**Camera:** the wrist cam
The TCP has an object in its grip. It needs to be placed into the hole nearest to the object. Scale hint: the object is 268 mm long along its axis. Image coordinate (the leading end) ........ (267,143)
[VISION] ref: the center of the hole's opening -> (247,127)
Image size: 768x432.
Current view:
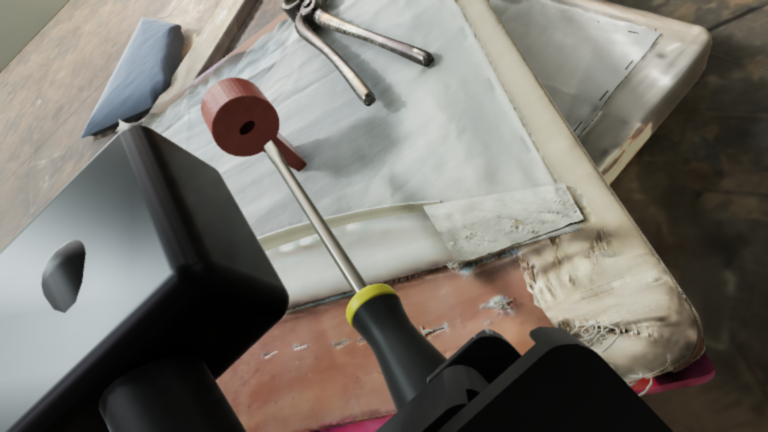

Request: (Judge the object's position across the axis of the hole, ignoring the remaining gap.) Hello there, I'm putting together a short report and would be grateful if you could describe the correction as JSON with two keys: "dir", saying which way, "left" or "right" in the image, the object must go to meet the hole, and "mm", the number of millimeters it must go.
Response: {"dir": "left", "mm": 6}
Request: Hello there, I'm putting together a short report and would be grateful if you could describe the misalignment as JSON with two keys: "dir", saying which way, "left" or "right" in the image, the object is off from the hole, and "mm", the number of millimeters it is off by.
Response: {"dir": "right", "mm": 6}
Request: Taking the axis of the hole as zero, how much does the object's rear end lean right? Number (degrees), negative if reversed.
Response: -1
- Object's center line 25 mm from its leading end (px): (279,162)
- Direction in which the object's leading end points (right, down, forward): [-0.49, -0.60, 0.64]
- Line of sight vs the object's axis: 34°
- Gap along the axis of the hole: 28 mm
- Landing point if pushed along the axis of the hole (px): (255,125)
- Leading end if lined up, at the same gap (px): (259,146)
